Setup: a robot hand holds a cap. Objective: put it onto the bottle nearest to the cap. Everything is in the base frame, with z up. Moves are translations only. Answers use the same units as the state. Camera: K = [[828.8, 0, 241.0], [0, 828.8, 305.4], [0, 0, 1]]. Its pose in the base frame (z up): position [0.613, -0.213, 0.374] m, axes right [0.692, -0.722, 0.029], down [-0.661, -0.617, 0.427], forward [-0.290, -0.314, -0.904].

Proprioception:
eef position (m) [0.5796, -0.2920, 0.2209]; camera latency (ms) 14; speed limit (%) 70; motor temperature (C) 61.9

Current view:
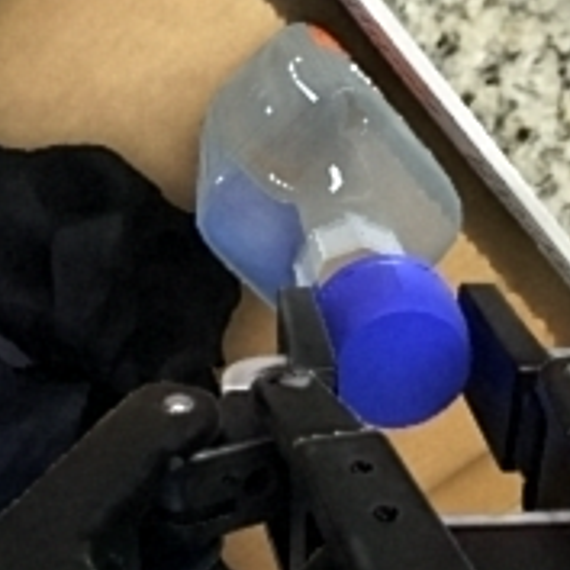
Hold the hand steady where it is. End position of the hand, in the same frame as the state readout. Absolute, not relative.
[0.5796, -0.2920, 0.2209]
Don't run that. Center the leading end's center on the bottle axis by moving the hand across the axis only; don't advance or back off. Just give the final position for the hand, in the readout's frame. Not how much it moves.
[0.5788, -0.2890, 0.2209]
